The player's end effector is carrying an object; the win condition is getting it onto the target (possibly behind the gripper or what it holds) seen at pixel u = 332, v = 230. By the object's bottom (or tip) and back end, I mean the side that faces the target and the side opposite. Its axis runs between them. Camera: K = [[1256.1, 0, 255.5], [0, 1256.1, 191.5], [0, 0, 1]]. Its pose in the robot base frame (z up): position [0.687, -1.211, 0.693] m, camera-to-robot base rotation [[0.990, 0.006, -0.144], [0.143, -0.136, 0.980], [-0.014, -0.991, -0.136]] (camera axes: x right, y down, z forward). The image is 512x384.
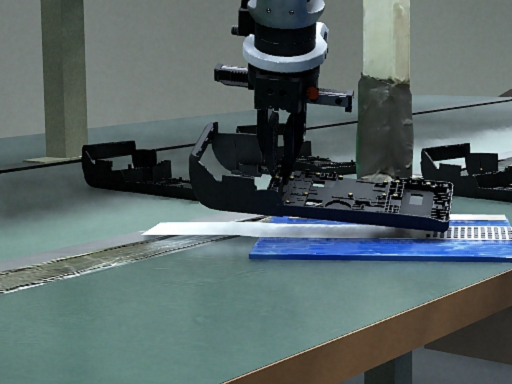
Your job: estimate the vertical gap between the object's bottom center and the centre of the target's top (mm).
25.0 mm
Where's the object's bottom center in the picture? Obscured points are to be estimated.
[332, 201]
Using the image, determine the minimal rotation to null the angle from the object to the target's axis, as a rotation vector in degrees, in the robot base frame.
[-18, -4, 0]
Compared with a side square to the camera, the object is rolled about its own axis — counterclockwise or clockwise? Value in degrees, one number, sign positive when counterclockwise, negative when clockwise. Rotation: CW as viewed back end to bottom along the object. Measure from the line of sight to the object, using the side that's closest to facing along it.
-6
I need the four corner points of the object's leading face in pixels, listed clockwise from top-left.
[227, 171], [452, 193], [447, 234], [208, 209]
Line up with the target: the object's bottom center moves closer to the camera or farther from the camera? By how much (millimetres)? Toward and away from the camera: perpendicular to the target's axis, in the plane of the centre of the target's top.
Unclear from this view: probably between 9.0 mm closer and 12.0 mm farther. I'd look again from closer, or from another side.
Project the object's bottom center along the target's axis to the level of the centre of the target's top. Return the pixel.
[332, 230]
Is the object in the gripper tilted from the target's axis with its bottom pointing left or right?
left
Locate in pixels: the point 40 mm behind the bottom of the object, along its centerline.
[334, 157]
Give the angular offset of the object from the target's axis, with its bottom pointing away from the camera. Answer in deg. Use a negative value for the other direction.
18
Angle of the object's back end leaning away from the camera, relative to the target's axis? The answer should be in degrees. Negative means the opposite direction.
-18
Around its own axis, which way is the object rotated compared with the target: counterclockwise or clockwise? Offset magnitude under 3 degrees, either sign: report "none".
none
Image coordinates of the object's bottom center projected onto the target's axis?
[332, 201]
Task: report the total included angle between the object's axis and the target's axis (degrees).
19 degrees
